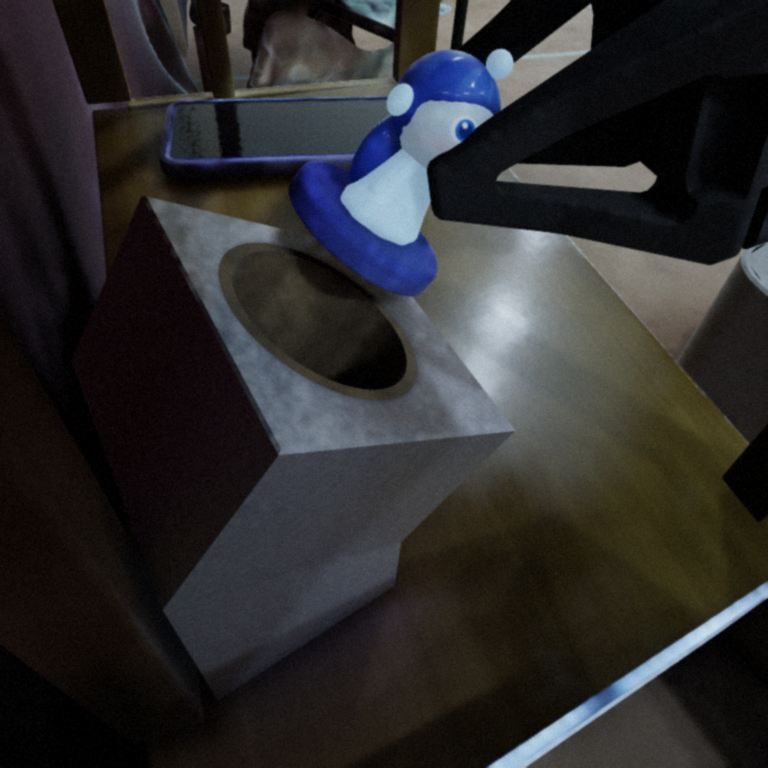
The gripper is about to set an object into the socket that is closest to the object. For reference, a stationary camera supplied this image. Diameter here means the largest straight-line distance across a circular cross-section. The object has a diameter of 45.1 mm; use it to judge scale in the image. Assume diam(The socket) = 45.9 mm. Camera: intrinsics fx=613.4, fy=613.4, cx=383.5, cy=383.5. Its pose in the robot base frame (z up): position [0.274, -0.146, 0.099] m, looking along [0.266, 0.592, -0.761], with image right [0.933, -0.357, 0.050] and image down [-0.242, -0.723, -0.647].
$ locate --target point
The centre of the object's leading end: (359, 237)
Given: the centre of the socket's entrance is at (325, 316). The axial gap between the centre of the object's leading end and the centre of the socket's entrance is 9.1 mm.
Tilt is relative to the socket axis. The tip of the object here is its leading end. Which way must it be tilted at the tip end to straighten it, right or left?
right

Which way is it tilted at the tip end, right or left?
left

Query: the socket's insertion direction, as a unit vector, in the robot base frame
[-0.54, 0.00, -0.84]

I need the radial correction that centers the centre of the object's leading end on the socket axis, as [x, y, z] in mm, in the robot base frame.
[-13.3, -27.5, 8.6]

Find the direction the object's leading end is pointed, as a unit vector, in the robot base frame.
[-0.60, 0.03, -0.80]

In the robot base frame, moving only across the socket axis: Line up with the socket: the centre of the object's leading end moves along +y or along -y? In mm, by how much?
-y, 27.5 mm

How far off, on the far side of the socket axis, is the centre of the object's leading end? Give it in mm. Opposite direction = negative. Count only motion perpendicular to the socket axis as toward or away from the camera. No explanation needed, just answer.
+31.6
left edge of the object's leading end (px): (291, 181)
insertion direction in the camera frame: [-0.55, 0.67, 0.50]
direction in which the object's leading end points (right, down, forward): [-0.61, 0.64, 0.47]
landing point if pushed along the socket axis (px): (342, 263)
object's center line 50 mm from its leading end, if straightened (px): (475, 62)
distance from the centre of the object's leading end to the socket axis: 31.8 mm
